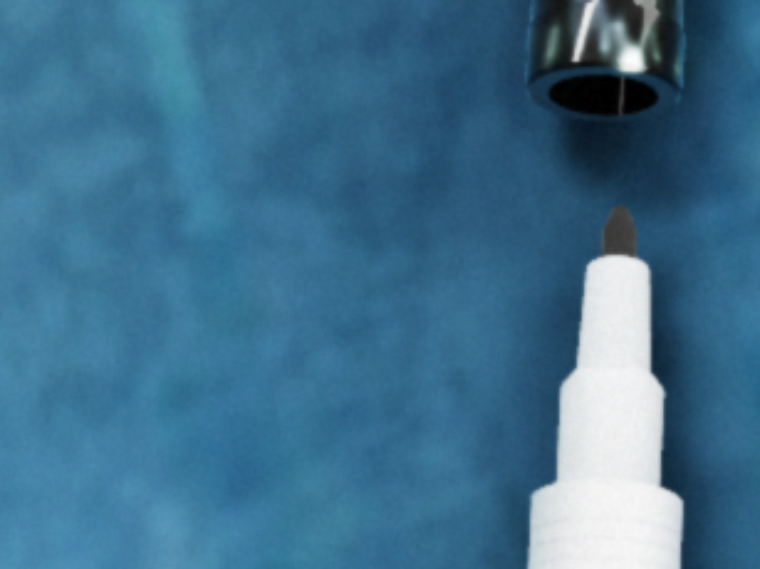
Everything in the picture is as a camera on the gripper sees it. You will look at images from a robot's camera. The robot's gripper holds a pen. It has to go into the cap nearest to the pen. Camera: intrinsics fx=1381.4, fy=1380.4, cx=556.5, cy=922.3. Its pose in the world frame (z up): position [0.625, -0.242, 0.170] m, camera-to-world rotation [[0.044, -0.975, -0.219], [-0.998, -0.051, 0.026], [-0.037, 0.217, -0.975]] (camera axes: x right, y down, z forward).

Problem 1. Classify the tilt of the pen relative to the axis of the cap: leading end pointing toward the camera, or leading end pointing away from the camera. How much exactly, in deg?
away, 11°

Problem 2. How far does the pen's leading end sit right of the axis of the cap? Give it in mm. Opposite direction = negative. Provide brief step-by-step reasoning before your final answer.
Leading end at (620, 208), cap at (603, 95)
Gap along the axis ≈ 10.3 mm
Pushed straight in, it lands at (626, 103)
Its miss has a component of 23.4 px right
Scale that way ≈ 9.44 px/mm
Offset = 23.4 / 9.44 = 2.5 mm
Answer: +2.5

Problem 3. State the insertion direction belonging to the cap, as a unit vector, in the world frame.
[1.00, 0.00, 0.00]

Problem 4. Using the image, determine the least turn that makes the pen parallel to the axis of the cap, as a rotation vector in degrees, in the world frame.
[0, -11, 0]

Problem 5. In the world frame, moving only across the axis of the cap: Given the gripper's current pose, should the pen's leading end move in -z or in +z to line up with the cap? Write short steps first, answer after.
Move right ≈ -2.5 mm, along [0.00, -1.00, -0.01]
Move away from the camera ≈ -2.1 mm, along [0.00, 0.01, -1.00]
z: -2.5 × -0.01 + -2.1 × -1.0 = 2.1 mm
Answer: +z

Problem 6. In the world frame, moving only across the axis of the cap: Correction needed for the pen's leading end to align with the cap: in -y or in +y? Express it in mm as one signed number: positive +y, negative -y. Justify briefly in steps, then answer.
Move right ≈ -2.5 mm, along [0.00, -1.00, -0.01]
Move away from the camera ≈ -2.1 mm, along [0.00, 0.01, -1.00]
y: -2.5 × -1.0 + -2.1 × 0.01 = 2.5 mm
Answer: +2.5

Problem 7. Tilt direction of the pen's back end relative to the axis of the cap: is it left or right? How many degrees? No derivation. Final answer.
0°

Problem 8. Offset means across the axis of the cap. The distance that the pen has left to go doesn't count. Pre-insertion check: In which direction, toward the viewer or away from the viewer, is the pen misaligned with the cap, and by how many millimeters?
Away from the viewer, 2.1 mm

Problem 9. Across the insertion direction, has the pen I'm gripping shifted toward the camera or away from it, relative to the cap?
It has shifted away from the camera.
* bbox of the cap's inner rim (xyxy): [548, 74, 657, 115]
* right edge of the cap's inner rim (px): (658, 97)
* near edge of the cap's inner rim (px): (603, 74)
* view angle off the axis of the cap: 72°
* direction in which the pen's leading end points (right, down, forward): [0.05, -1.00, -0.02]
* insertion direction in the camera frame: [0.04, -0.98, -0.22]
